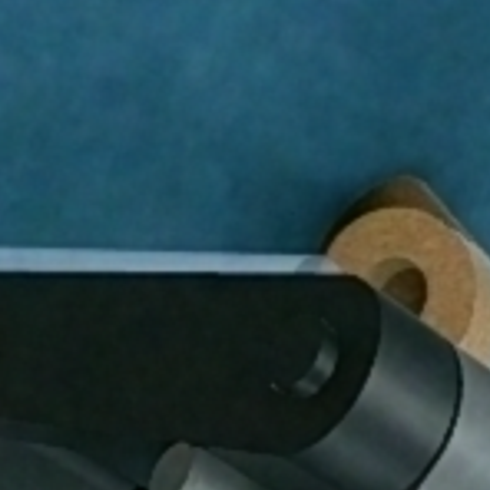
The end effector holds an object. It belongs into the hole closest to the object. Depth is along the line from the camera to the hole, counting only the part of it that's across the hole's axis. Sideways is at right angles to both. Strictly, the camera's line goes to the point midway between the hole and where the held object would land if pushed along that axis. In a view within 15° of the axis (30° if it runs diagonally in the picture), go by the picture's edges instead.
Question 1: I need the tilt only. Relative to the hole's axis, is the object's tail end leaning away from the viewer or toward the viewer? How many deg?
Unclear from this view: somewhere between 20° toward and 22° away. I'd look again from closer, or from another side.
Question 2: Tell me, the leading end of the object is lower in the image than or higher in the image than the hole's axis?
lower
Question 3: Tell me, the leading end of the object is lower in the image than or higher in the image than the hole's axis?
lower
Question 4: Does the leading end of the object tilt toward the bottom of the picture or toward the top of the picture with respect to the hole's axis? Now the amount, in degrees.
Unclear from this view: probably between 20° up and 21° down. I'd look again from closer, or from another side.
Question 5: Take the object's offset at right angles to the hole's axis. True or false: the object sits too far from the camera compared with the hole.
True
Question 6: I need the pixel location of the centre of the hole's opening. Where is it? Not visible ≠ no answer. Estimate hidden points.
(394, 292)
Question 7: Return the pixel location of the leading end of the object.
(317, 285)
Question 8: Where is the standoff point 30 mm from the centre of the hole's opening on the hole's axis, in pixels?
(347, 262)
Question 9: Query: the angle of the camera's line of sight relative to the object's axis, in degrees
20
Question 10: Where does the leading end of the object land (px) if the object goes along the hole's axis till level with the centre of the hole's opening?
(372, 316)
